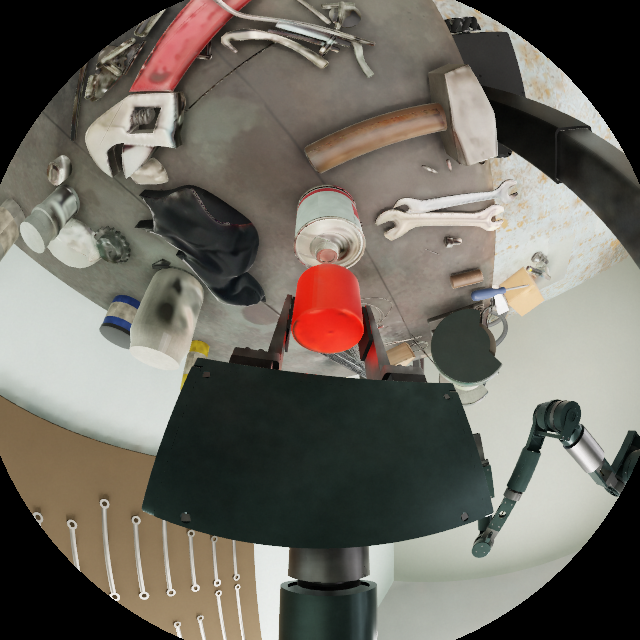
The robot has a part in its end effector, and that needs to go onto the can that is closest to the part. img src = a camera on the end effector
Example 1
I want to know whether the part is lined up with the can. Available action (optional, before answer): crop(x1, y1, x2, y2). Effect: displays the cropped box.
crop(240, 250, 380, 390)
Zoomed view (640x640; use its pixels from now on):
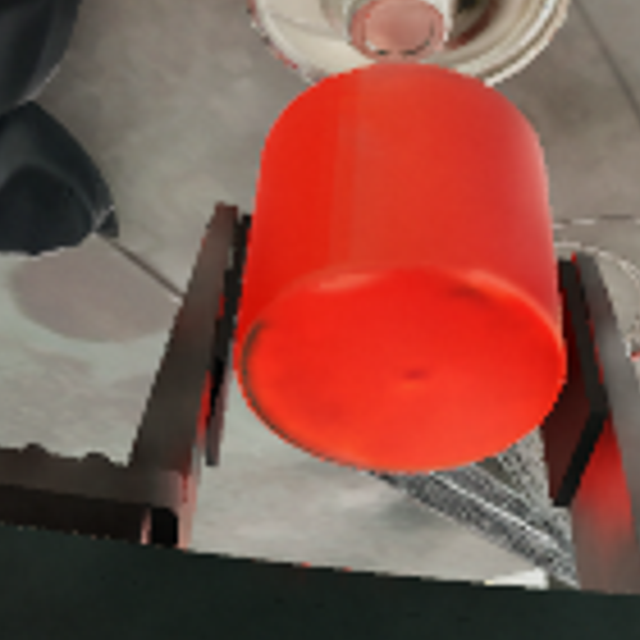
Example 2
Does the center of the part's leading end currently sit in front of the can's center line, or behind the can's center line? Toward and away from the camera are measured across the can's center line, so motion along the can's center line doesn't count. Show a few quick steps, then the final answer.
Leading end at (402, 180), can at (397, 31)
Gap along the axis ≈ 30.6 mm
Pushed straight on, it lands at (396, 73)
Its miss has a component of 42.3 px away from the viewer
Scale that way ≈ 3.45 px/mm
Offset = 42.3 / 3.45 = 12.3 mm
Final answer: Behind
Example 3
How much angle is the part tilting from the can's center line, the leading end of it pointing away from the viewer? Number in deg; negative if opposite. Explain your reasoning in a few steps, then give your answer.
Leading end at (402, 180)
50 mm back along its center line: (399, 376)
If it were straight, that would be at (414, 402)
The difference has a component of 23.3 px toward the viewer
At about 2.95 px/mm, that's 23.3 / 2.95 = 7.9 mm
Its tail end leans asin(7.9 / 50) = 9° that way, so its leading end points away from the viewer
Final answer: 9
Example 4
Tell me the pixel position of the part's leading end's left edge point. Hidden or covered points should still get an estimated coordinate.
(261, 184)
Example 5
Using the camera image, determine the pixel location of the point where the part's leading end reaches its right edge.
(544, 177)
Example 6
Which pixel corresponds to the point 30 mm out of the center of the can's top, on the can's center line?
(404, 135)
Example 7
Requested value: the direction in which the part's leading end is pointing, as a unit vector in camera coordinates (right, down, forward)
[0.03, -0.74, 0.67]
